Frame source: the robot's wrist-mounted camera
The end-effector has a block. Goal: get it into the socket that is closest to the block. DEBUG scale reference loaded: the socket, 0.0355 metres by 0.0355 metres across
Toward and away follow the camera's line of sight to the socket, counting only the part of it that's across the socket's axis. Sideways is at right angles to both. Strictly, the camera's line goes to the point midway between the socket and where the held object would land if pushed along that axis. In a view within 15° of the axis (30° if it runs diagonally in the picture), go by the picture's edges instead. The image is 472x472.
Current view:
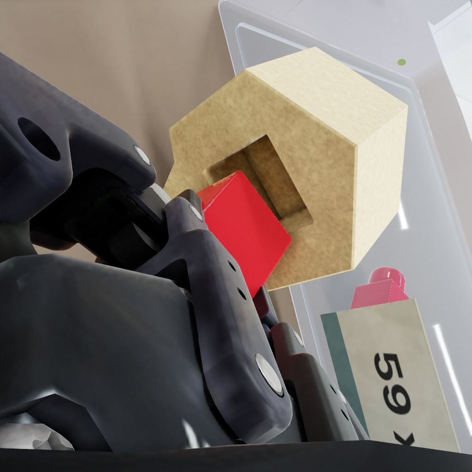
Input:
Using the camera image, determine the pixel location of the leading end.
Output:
(238, 218)

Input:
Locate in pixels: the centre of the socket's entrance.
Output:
(254, 195)

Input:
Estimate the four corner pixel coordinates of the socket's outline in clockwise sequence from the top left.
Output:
(201, 171), (265, 132), (315, 222), (245, 248)

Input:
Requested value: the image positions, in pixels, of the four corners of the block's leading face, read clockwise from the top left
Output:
(186, 197), (240, 168), (294, 240), (235, 259)

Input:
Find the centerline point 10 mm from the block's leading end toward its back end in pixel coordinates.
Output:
(224, 234)

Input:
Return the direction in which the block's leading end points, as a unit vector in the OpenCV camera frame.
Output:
[0.48, -0.61, 0.63]

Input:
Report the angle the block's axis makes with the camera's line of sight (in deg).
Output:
49°

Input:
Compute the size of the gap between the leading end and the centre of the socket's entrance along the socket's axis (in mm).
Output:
7.7 mm

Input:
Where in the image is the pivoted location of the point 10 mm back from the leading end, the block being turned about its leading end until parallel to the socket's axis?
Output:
(222, 230)

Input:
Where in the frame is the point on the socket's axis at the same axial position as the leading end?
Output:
(243, 203)

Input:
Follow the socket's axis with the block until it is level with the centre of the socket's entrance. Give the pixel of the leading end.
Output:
(249, 210)

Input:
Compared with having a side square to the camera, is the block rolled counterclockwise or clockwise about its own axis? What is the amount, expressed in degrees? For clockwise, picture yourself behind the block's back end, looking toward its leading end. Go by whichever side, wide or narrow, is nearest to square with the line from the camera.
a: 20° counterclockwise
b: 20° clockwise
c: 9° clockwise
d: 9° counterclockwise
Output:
b

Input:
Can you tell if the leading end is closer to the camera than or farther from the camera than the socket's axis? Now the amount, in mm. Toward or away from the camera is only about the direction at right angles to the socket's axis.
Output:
Farther, 6.4 mm

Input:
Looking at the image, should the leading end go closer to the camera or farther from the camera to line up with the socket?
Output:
Closer
